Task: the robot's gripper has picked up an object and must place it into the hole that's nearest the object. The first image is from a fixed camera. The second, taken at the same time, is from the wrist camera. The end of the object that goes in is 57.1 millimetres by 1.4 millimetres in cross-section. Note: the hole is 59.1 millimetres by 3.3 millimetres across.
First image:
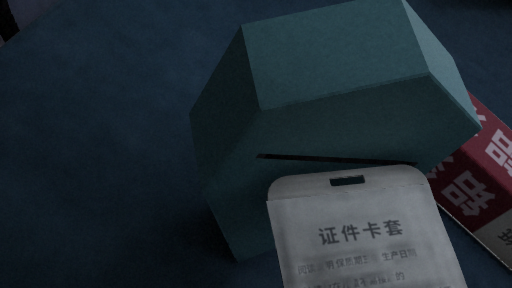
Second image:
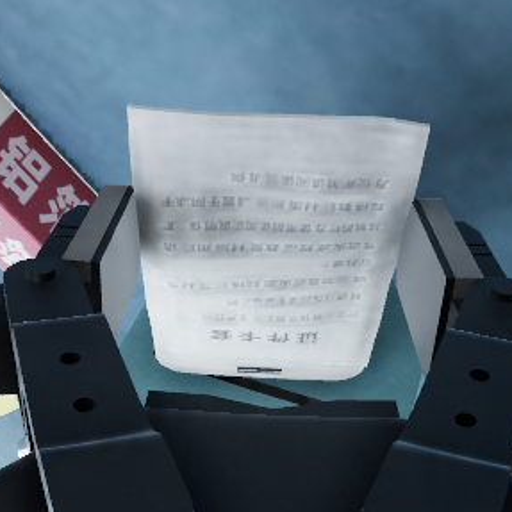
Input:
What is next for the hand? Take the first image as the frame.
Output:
Twist the object 18° clockwise, as seen from its back end. Move the object 2 mm closer to the camera. Then slide it straight in.
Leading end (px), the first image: [343, 170]
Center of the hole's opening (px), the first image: [342, 160]
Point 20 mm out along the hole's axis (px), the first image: [357, 213]
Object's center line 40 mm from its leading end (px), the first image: [374, 281]
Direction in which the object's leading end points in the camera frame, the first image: [-0.18, -0.85, 0.50]
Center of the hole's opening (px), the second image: [259, 387]
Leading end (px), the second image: [260, 376]
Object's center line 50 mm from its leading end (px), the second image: [267, 271]
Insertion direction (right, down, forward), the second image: [0.01, 0.80, 0.60]
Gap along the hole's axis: 3 mm
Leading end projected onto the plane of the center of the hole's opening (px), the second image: [259, 381]
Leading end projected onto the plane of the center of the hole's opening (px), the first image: [341, 162]

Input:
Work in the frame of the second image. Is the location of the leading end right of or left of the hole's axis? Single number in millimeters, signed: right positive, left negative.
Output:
0
